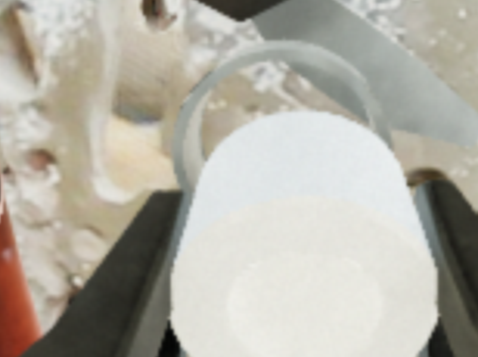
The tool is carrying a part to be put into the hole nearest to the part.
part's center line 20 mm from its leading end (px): (303, 265)
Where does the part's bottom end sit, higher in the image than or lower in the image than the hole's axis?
lower
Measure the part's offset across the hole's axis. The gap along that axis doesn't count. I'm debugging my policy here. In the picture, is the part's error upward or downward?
Downward
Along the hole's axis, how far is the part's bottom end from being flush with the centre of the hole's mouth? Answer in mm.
Hard to tell from nearly end-on: about 0 to 13 mm. A look from the side would help.
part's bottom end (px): (301, 201)
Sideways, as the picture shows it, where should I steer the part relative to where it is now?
Further left
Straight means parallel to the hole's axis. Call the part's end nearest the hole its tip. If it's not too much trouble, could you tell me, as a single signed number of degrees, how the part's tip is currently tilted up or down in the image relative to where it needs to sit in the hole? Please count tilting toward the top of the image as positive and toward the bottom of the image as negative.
+11°
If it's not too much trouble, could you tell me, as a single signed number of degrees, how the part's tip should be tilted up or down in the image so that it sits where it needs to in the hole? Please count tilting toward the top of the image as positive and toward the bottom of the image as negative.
-11°
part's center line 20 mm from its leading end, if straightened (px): (300, 241)
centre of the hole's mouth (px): (281, 156)
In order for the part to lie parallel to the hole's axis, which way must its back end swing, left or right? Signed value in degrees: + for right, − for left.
-1
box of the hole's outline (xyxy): [183, 60, 379, 245]
